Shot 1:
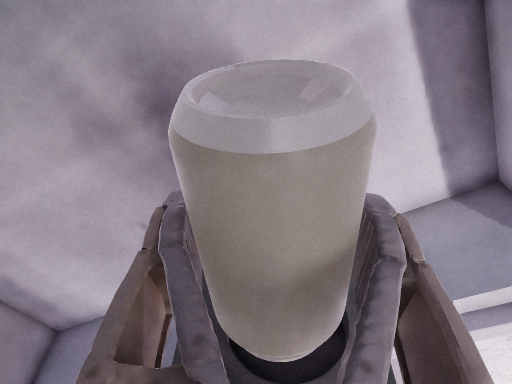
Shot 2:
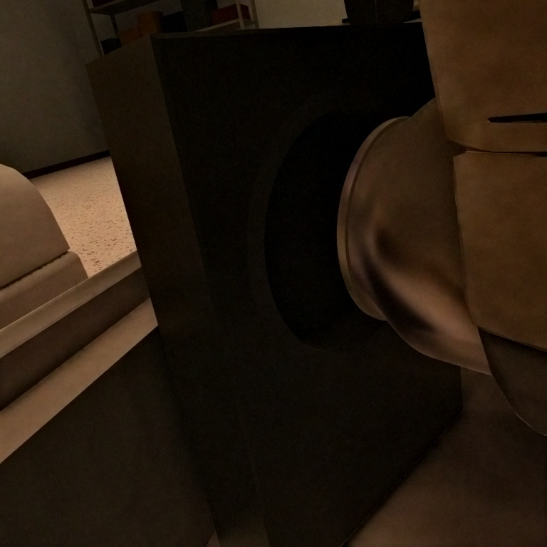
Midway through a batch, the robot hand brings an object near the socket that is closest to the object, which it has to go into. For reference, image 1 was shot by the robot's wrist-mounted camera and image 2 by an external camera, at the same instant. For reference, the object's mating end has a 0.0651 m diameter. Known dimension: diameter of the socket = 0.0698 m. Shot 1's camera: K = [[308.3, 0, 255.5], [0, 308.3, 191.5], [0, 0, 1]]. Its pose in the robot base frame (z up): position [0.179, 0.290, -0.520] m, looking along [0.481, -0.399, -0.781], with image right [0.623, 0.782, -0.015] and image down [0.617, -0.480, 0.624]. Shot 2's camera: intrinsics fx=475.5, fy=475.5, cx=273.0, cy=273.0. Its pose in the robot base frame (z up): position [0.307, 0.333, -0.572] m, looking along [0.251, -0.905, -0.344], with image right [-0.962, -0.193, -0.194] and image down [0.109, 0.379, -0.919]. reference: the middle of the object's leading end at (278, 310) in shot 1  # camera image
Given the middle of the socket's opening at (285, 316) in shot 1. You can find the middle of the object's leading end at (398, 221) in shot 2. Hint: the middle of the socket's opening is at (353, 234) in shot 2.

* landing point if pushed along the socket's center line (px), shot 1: (279, 322)
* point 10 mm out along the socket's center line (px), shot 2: (382, 236)
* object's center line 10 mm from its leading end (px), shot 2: (431, 224)
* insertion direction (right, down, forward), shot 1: [0.07, 0.78, 0.62]
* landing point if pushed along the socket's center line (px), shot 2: (360, 219)
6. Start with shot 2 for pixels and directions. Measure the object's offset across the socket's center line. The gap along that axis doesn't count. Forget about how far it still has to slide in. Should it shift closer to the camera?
Yes
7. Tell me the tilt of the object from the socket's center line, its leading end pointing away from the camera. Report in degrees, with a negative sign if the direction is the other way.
-1
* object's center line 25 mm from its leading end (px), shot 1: (277, 281)
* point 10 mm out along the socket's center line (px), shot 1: (285, 307)
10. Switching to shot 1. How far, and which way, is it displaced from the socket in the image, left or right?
3.8 mm left
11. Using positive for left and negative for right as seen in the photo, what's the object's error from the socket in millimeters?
+3.8 mm
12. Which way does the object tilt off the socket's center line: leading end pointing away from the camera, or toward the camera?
toward
